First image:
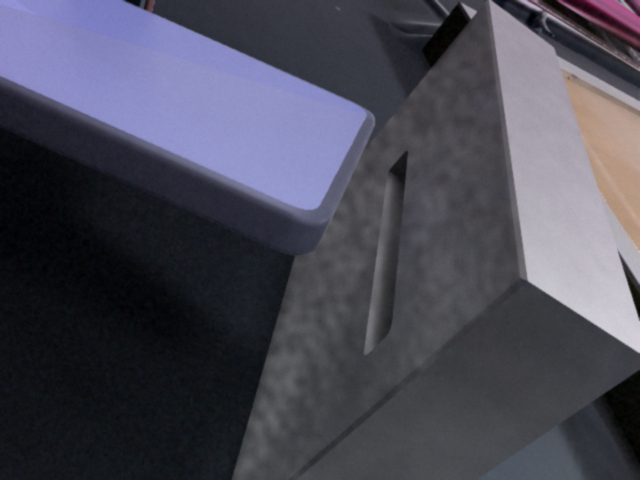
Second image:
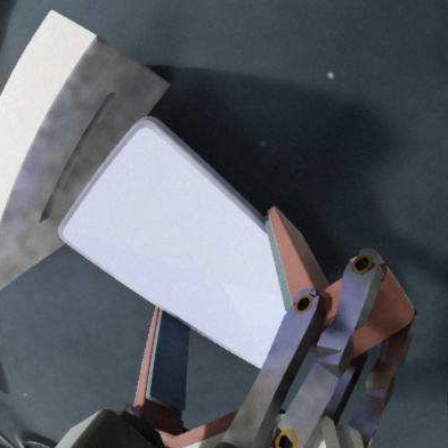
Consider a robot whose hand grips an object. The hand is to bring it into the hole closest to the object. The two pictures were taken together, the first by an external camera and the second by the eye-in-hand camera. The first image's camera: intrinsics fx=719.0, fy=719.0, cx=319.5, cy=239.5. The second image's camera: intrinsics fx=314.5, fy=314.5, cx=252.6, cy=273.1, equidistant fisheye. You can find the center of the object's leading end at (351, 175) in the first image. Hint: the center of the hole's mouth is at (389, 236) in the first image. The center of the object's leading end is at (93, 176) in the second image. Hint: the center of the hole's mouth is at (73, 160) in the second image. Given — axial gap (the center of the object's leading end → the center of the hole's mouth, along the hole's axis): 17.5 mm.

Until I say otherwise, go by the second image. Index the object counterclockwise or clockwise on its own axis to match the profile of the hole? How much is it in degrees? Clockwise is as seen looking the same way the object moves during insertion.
Clockwise, 7°

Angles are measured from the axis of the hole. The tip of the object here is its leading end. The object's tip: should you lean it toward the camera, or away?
away

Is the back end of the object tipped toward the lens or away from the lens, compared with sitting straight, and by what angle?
Away from the lens, 15°

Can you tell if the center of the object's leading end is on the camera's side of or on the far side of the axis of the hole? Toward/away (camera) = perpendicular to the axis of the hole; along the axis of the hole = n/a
Camera's side

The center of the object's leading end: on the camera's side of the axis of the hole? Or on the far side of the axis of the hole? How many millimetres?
Camera's side, 12 mm

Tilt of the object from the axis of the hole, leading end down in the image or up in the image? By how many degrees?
Up, 1°

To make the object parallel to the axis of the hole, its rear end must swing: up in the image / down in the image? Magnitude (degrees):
Up, 1°
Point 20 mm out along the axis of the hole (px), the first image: (318, 192)
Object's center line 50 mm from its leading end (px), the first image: (141, 82)
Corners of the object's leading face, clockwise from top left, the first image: (379, 114), (366, 143), (311, 263), (328, 224)
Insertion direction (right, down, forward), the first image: [0.83, 0.51, 0.22]
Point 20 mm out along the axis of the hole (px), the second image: (103, 183)
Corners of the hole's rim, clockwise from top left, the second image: (110, 91), (118, 94), (48, 218), (37, 223)
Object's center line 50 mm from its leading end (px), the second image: (179, 244)
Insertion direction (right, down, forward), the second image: [-0.77, -0.58, -0.26]
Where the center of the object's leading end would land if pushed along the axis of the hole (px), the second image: (65, 154)
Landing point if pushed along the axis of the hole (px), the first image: (416, 217)
